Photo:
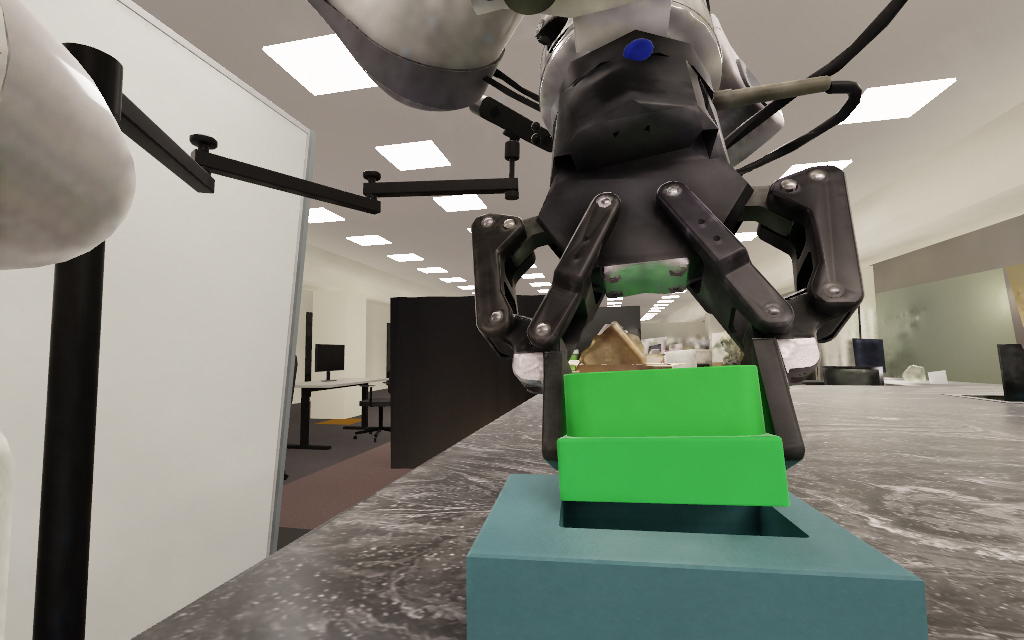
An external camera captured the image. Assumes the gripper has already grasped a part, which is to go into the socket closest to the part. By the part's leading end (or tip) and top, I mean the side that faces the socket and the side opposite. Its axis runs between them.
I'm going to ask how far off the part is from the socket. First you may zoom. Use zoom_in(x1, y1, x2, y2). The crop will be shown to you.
zoom_in(400, 120, 920, 640)
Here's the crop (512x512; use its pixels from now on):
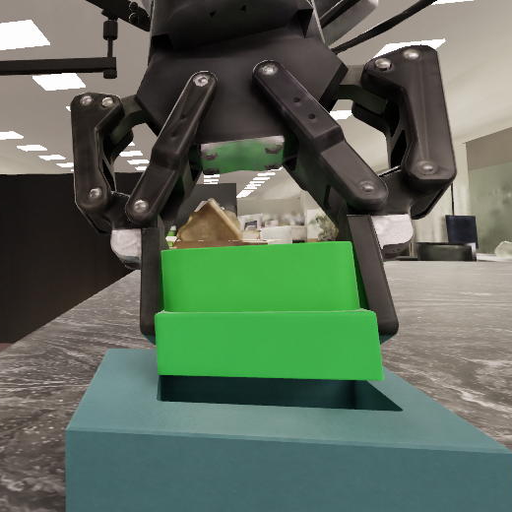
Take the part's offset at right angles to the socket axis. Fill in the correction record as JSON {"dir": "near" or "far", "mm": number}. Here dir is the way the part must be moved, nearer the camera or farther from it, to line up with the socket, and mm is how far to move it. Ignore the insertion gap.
{"dir": "near", "mm": 2}
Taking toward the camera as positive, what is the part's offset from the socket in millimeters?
-2 mm
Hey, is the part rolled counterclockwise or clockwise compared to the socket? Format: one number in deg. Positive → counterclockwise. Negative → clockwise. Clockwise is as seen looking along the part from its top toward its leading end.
-8
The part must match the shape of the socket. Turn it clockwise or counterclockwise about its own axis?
counterclockwise
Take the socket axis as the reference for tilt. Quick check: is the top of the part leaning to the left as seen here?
Yes.
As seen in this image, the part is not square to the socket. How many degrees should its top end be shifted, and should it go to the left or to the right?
3 degrees, to the right
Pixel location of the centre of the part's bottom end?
(261, 366)
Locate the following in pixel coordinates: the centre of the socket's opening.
(263, 383)
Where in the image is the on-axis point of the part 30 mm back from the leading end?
(252, 273)
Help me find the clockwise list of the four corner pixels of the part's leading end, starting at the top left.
(171, 355), (355, 358), (385, 381), (157, 374)
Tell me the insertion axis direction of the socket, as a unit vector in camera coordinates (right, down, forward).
[0.01, 1.00, -0.07]
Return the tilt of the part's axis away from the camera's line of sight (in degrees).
79 degrees
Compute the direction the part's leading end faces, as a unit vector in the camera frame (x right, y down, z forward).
[0.04, 0.98, -0.17]
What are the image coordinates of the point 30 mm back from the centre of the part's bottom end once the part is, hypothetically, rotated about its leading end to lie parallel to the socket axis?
(257, 273)
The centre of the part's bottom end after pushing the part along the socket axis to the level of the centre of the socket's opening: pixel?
(261, 381)
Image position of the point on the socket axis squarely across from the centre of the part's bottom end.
(262, 368)
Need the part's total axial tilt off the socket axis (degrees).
6 degrees
